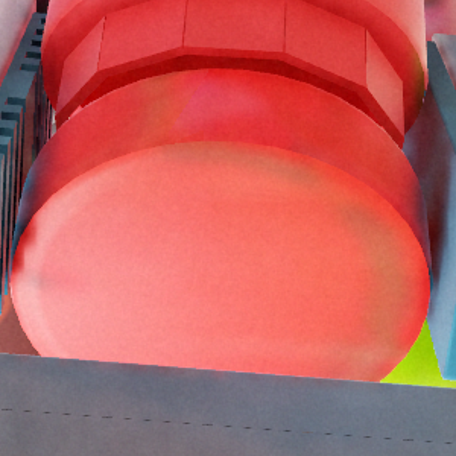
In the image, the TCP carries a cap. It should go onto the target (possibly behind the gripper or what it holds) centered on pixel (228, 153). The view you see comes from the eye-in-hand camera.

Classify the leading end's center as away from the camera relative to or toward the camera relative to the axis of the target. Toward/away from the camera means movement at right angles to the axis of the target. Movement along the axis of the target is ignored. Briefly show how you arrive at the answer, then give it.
Leading end at x=223, y=223, target at x=228, y=153
Gap along the axis ≈ 6.5 mm
Pushed straight on, it lands at x=226, y=176
Its miss has a component of 22.8 px away from the camera
Scale that way ≈ 4.54 px/mm
Offset = 22.8 / 4.54 = 5.0 mm
So: away
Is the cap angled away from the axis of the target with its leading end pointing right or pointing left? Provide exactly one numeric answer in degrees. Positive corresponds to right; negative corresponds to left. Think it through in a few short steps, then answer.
Leading end at x=223, y=223
10 mm back along its center line: x=220, y=287
If it were straight, that would be at x=218, y=301
The difference has a component of 1.6 px right
At about 8.93 px/mm, that's 1.6 / 8.93 = 0.2 mm
Its back end leans asin(0.2 / 10) = 1° that way, so its leading end points left
So: -1
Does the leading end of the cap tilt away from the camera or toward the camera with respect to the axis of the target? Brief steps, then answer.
If it were straight, the cap would be seen about 60° from end-on
It's seen about 45° from end-on
Its back end leans 60 - 45 = 15° toward the camera, so its leading end points away from the camera
So: away
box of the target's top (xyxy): [55, 47, 402, 239]
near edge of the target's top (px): x=235, y=46
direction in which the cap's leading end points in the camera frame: [0.02, -0.58, 0.82]
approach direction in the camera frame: [0.05, -0.77, 0.64]
